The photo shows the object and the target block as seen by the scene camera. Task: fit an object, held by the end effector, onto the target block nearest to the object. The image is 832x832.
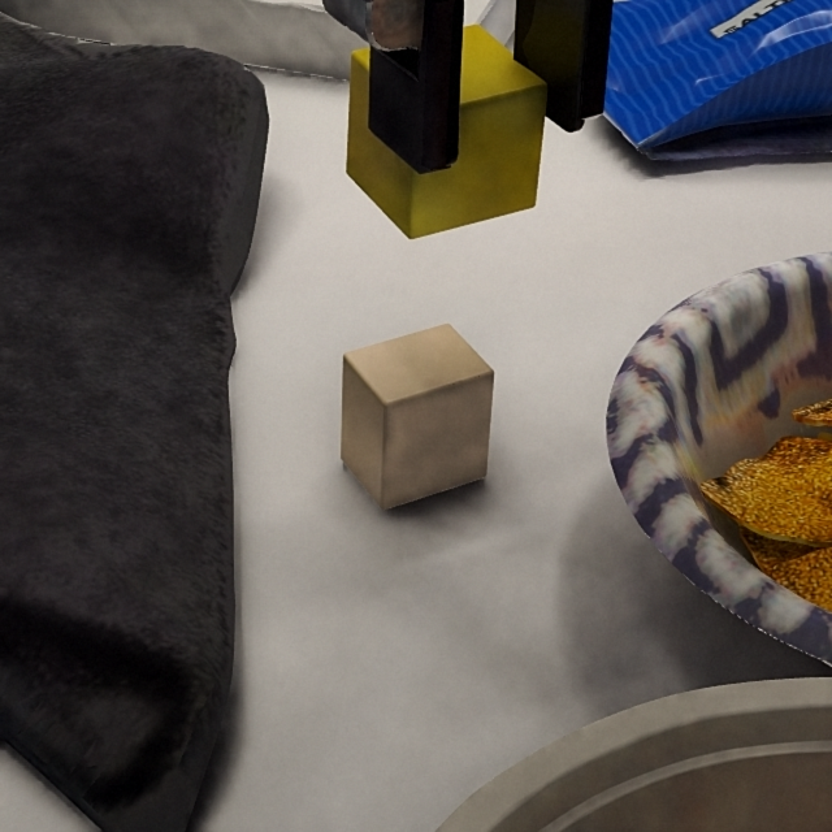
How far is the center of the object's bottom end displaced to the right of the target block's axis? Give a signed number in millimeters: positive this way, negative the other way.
3.9
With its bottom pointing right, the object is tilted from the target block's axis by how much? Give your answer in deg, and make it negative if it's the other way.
-1.0
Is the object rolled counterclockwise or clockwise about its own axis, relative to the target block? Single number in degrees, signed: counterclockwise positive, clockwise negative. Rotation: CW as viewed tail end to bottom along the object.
0.2
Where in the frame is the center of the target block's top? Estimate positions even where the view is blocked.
[418, 361]
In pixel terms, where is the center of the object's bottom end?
[439, 191]
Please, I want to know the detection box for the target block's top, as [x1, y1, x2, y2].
[340, 320, 497, 404]
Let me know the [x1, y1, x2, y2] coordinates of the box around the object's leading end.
[343, 143, 538, 242]
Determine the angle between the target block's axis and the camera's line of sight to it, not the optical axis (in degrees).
55.2°
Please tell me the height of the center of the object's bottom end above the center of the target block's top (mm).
42.8 mm
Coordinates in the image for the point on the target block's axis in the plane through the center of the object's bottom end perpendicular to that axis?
[420, 190]
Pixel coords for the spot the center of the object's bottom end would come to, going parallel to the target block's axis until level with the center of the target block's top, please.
[436, 362]
